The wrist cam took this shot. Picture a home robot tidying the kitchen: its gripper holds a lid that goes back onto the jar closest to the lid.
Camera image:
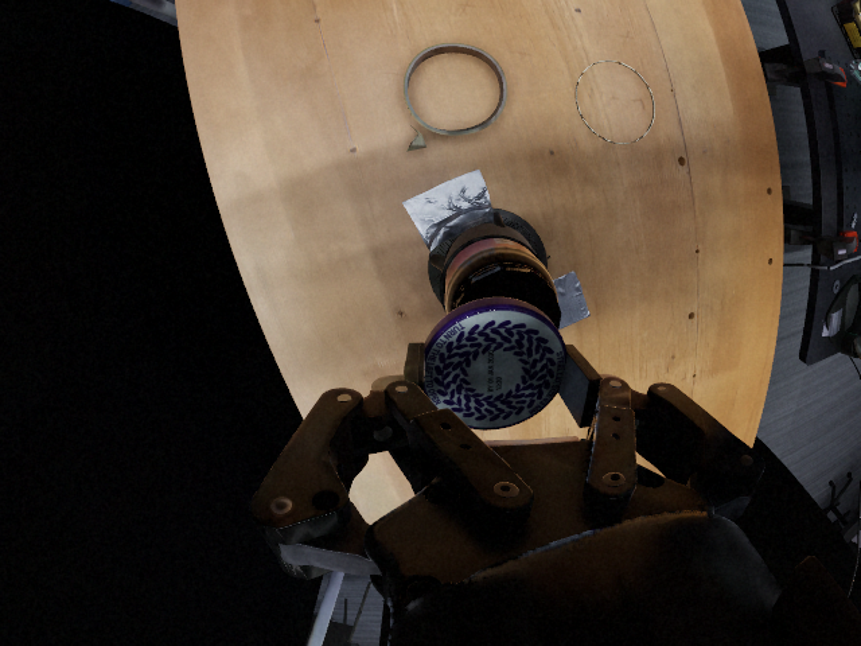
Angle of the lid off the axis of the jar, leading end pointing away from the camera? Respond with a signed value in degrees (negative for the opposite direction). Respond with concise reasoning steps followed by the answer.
If it were straight, the lid would be seen about 28° from end-on
It's seen about 34° from end-on
Its tail end leans 34 - 28 = 6° farther from the camera, so its leading end points closer to the camera
Answer: -6

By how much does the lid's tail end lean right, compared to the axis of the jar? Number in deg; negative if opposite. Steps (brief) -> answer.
Leading end at [492, 363]
10 mm back along its center line: [495, 375]
If it were straight, that would be at [494, 373]
The difference has a component of 0.8 px right
At about 2.3 px/mm, that's 0.8 / 2.3 = 0.3 mm
Its tail end leans asin(0.3 / 10) = 2° that way, so its leading end points left
Answer: 2
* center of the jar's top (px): [508, 322]
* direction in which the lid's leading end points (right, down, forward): [-0.01, -0.45, 0.89]
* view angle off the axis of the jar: 23 degrees
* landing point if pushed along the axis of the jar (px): [486, 331]
